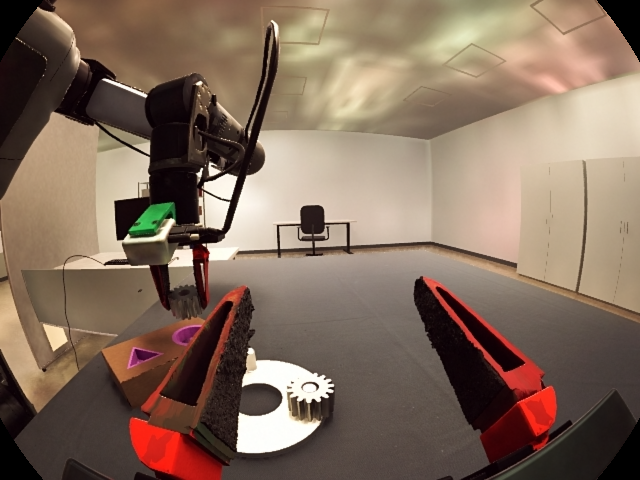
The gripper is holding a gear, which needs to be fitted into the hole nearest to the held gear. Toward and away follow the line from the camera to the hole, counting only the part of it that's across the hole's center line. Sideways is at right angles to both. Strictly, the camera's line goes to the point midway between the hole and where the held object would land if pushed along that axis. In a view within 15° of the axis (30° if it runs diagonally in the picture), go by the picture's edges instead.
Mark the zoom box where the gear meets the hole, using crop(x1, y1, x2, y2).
crop(140, 260, 240, 360)
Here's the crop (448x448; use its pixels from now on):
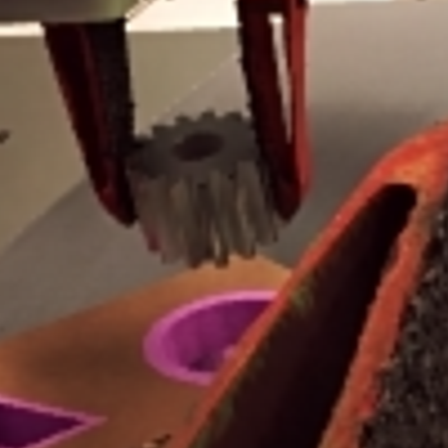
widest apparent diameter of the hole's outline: 155 px
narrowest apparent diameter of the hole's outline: 72 px

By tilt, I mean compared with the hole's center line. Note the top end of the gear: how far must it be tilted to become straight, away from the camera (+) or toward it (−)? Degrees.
10°

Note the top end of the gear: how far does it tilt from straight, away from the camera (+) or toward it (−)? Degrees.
-10°
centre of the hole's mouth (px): (237, 333)
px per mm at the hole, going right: 3.4

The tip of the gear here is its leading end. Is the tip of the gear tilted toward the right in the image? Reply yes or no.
yes
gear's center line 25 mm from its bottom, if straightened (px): (202, 139)
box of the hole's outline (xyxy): [160, 298, 314, 373]
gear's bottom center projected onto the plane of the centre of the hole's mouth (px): (238, 333)
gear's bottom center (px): (217, 226)
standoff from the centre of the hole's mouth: 33 mm

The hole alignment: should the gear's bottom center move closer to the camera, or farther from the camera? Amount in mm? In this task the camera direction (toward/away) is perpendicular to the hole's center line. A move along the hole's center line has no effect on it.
Hard to tell from this view: somewhere between 3 mm closer and 9 mm farther. A closer look or another angle would help.
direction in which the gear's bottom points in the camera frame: [-0.02, 0.95, 0.31]
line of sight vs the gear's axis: 59°
